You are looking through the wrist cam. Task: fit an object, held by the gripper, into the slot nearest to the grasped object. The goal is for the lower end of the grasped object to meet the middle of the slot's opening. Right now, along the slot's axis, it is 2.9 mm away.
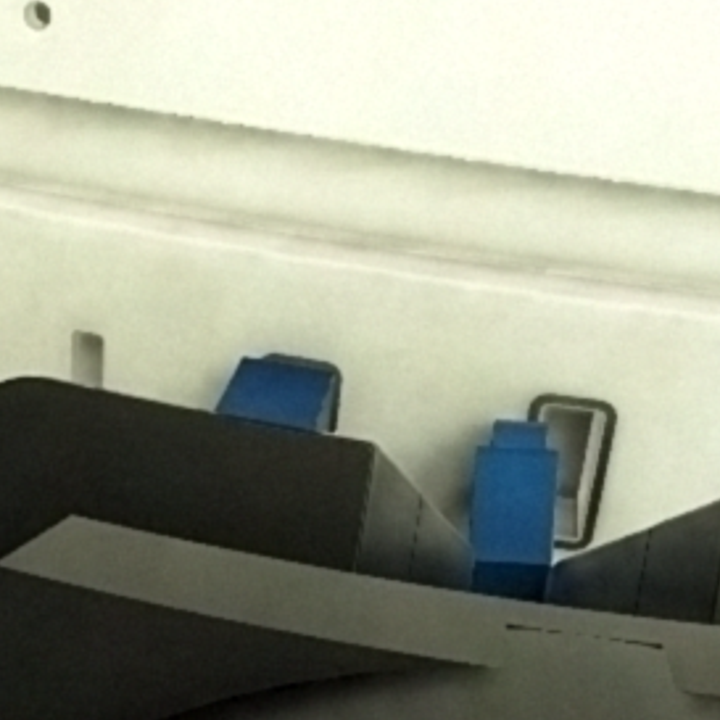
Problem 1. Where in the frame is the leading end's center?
[518, 482]

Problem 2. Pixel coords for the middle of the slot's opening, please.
[561, 474]

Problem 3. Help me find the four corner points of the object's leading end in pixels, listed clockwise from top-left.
[494, 419], [547, 422], [541, 541], [490, 539]

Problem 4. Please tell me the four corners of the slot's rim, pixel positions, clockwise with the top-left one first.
[544, 405], [603, 413], [578, 539], [521, 532]

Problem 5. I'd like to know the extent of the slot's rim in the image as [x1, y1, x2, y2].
[521, 405, 603, 539]

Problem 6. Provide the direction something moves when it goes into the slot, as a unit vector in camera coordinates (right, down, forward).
[0.07, -0.20, 0.98]

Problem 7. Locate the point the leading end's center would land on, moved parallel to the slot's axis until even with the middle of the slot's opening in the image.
[519, 471]

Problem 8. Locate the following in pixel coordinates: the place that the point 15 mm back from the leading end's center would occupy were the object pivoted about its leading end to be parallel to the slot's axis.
[514, 544]

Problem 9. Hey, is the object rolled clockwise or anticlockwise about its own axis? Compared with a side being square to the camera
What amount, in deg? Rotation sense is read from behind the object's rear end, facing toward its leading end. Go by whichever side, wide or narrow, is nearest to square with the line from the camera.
anticlockwise, 3 degrees

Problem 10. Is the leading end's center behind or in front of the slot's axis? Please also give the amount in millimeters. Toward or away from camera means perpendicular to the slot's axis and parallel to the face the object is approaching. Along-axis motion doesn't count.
0 mm

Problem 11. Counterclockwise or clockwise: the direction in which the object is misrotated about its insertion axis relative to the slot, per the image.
counterclockwise

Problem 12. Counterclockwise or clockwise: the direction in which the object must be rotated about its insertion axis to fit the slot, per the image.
clockwise

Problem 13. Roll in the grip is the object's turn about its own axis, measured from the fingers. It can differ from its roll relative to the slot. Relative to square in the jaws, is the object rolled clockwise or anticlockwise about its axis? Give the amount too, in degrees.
anticlockwise, 6 degrees

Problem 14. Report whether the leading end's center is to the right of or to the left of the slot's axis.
left

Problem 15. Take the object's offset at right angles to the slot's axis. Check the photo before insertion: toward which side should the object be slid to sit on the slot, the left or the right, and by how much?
The right, 6 mm
